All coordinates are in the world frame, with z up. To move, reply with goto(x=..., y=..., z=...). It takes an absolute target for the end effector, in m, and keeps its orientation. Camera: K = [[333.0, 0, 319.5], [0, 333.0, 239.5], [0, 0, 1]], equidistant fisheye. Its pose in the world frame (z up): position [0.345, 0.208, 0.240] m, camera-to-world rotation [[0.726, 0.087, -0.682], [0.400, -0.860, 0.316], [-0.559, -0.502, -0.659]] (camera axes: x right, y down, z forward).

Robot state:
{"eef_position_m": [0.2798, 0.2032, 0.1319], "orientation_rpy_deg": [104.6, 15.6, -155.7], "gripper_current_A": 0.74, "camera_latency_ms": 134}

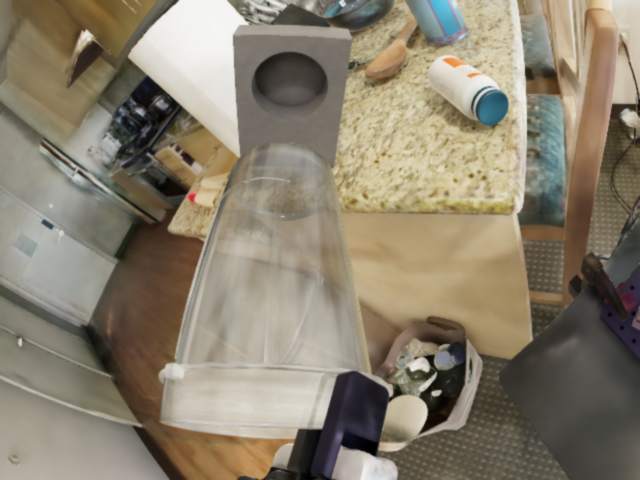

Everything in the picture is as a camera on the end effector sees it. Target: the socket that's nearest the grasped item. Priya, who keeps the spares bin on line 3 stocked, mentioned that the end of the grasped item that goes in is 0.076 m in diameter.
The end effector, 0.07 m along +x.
goto(x=0.3498, y=0.2032, z=0.1319)
